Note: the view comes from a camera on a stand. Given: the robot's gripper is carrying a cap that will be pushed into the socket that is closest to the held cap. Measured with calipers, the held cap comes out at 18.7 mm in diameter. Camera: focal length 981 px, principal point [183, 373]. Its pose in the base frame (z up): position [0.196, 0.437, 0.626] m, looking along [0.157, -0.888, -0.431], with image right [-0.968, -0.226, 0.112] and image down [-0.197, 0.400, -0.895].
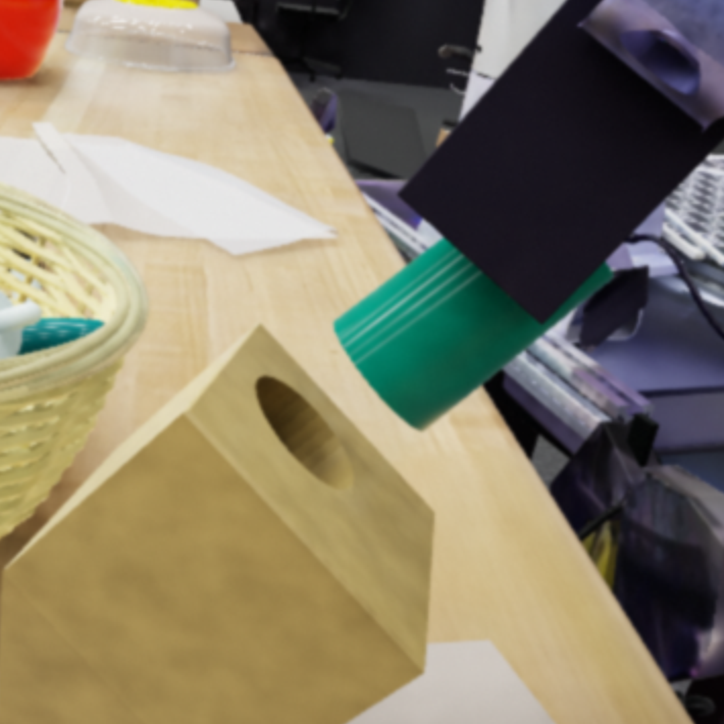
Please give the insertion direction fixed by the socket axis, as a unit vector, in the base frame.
[0.60, 0.06, -0.80]

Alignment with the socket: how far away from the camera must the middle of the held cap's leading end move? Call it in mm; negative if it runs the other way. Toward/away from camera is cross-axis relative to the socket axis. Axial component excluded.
0.1

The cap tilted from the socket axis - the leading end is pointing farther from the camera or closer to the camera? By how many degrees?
closer, 4°

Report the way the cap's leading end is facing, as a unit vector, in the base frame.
[0.62, 0.12, -0.77]

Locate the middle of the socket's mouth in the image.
[305, 431]

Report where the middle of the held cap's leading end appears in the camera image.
[378, 375]

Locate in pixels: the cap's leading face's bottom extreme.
[424, 431]

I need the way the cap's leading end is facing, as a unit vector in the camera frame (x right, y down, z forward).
[-0.72, 0.62, 0.32]

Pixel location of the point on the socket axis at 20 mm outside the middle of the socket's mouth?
[417, 340]

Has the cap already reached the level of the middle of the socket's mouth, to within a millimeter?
no

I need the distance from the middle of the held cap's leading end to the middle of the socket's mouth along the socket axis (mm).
13.0 mm

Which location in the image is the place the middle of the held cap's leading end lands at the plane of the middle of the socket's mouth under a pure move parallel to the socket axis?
[307, 433]
